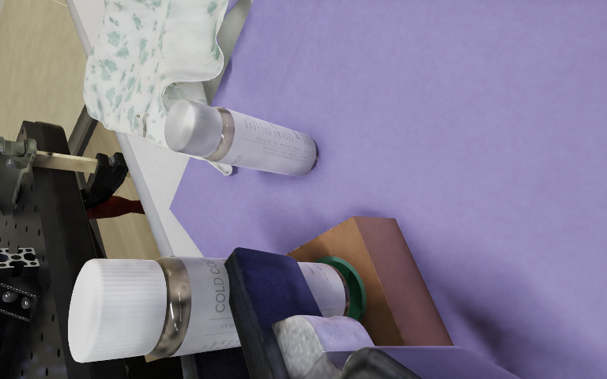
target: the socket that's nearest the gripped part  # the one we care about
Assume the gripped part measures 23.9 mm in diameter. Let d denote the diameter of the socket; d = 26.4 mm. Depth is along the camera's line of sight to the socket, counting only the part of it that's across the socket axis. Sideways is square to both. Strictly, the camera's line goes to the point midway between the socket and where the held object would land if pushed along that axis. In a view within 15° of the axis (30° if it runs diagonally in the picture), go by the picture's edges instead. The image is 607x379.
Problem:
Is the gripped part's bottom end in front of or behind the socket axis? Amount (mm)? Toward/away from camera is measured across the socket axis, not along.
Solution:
In front, 3 mm
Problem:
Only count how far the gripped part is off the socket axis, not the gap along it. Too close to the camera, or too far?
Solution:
Too close.
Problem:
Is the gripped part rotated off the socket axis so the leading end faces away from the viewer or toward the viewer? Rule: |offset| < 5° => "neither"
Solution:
neither
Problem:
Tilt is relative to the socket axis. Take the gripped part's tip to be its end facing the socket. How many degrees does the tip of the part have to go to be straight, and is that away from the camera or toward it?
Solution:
4°, away from the camera
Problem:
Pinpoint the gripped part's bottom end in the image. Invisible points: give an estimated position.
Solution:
(325, 297)
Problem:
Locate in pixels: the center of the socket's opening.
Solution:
(332, 295)
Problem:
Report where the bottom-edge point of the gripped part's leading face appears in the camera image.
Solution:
(331, 331)
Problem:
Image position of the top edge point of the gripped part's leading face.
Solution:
(320, 265)
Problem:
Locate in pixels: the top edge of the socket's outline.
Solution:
(323, 261)
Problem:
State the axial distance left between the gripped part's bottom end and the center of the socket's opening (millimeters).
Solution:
8 mm
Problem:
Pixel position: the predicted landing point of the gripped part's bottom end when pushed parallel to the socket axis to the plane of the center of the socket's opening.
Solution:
(339, 294)
